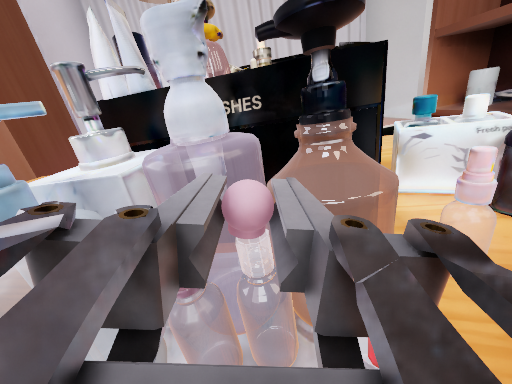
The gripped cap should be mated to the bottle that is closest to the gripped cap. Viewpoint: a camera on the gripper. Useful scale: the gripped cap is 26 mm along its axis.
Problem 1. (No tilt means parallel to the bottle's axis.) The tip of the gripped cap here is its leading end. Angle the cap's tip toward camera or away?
toward
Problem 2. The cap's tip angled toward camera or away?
away
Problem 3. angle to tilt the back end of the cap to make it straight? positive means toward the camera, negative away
-3°
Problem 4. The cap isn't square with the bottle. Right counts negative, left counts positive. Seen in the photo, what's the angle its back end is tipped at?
-13°
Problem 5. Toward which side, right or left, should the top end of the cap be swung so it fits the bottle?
left
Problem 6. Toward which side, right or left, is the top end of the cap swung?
right
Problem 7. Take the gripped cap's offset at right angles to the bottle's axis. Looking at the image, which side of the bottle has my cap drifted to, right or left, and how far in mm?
Left, 2 mm
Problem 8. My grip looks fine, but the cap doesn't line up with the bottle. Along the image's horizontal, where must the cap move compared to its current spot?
To the right of it.
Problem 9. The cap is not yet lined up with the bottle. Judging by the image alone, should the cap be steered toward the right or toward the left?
Toward the right
